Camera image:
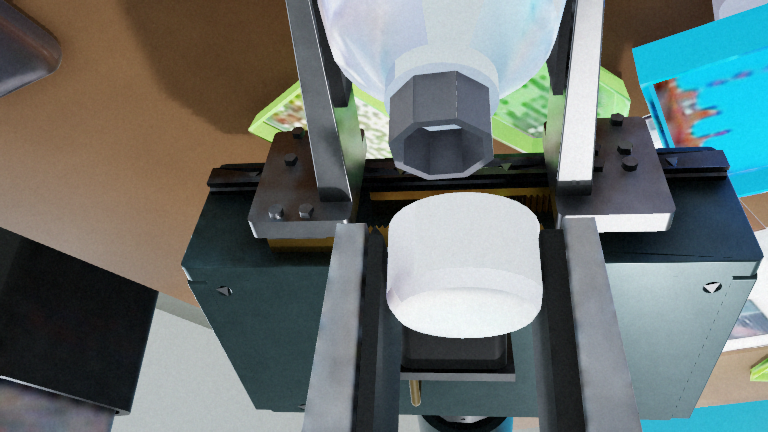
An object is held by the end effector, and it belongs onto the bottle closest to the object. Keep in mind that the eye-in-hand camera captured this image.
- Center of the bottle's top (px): (441, 151)
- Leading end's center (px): (462, 231)
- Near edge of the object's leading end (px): (463, 192)
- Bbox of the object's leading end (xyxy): [388, 192, 539, 263]
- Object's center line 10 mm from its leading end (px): (464, 294)
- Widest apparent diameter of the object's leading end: 150 px
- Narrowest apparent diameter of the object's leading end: 71 px
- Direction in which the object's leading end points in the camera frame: [0.04, -0.87, 0.50]
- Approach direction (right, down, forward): [0.04, -0.87, 0.49]

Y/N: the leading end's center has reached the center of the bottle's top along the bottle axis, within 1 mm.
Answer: No
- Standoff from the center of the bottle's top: 14.3 mm
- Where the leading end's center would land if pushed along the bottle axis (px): (461, 152)
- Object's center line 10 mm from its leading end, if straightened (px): (464, 295)

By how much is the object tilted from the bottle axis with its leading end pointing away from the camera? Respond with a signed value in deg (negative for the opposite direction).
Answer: +1

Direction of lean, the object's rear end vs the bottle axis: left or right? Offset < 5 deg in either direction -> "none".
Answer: none

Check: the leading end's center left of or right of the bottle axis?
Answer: Right

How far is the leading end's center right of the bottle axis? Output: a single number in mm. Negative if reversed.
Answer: +3.1

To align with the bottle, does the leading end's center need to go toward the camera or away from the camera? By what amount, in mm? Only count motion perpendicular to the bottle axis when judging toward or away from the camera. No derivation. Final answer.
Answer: 0.3 mm toward

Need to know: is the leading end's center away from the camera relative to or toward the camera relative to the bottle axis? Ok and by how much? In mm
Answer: 0.3 mm away
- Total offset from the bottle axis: 3.1 mm
